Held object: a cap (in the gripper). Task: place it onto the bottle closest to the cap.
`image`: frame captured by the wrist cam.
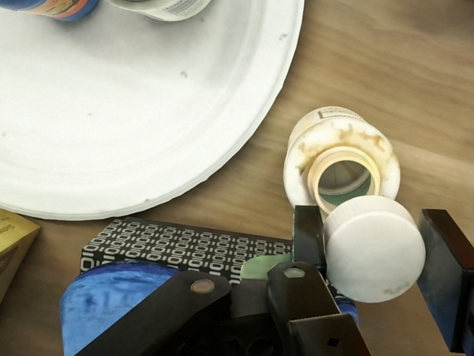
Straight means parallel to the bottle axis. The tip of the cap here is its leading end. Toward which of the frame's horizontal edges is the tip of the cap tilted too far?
Toward the top edge
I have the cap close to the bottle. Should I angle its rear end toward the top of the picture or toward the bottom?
Top
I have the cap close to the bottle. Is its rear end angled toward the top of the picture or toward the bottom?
Bottom
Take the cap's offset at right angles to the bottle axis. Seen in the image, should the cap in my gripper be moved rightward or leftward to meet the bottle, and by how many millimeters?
Leftward, 3.5 mm
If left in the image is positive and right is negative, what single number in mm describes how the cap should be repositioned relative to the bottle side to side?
+3.5 mm
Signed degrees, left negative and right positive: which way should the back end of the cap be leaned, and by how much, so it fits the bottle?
-3.1°
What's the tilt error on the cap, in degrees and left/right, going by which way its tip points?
3.1° left
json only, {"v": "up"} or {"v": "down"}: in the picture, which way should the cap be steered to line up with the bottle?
{"v": "up"}
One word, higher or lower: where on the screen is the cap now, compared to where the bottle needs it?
lower
